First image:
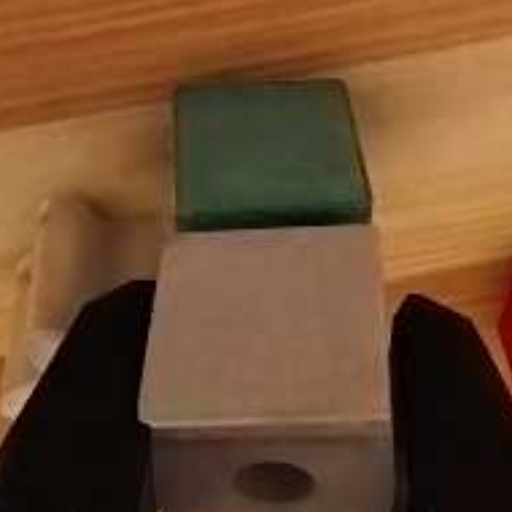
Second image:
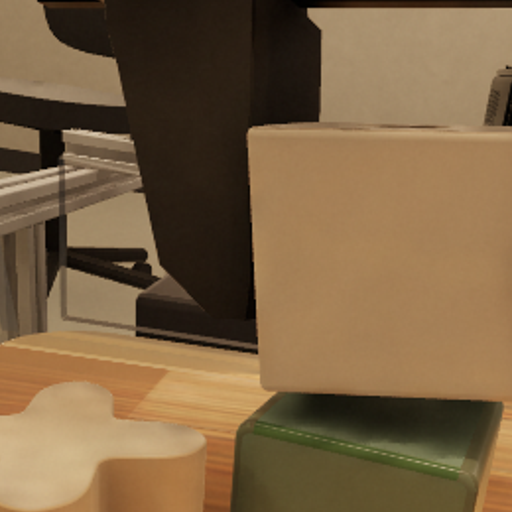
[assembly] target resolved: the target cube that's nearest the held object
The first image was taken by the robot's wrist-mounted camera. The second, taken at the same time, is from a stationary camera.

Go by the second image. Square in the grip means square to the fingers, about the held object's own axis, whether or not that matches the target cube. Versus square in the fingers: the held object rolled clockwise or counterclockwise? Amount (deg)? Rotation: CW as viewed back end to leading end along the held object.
7 deg counterclockwise

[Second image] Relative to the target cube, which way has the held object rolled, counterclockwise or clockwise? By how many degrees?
8 deg counterclockwise

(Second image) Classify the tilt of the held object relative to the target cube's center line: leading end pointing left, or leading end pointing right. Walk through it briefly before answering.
Leading end at [399, 361]
20 mm back along its center line: [401, 205]
If it were straight, that would be at [422, 207]
The difference has a component of 21.4 px left
At about 8.16 px/mm, that's 21.4 / 8.16 = 2.6 mm
Its back end leans asin(2.6 / 20) = 7° that way, so its leading end points right
Answer: Right

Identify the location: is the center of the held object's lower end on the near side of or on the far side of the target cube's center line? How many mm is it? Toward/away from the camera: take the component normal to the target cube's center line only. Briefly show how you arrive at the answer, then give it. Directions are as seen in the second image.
The second image: leading end at [399, 361], target cube at [385, 404]
The first image: leading end at [280, 291], target cube at [273, 277]
Let g be the gap along the axis, d the offset away from the second image's camera, and s the offset to the right in the second image
s ≈ 1.0 mm
In the second image it looks 5.9 mm out along the axis: 0.93 g + 0.37 d = 5.9
In the first image it looks 2.1 mm out along the axis: 0.8 g - 0.6 d - 0.04 s = 2.1
Solving: g = 5.1 mm, d = 3.2 mm
Answer: 3.2 mm to the far side
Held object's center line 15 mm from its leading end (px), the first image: [276, 385]
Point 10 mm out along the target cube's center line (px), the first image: [279, 334]
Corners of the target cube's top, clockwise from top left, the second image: [234, 420], [316, 351], [505, 391], [478, 476]
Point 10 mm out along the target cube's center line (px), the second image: [396, 331]
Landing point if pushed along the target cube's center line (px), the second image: [394, 396]
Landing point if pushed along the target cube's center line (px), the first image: [276, 262]

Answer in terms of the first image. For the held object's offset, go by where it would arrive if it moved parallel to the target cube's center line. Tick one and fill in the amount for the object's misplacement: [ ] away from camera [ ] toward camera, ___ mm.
Toward camera, 3.3 mm

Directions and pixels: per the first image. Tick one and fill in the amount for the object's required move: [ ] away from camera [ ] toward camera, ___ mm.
Away from camera, 3.3 mm
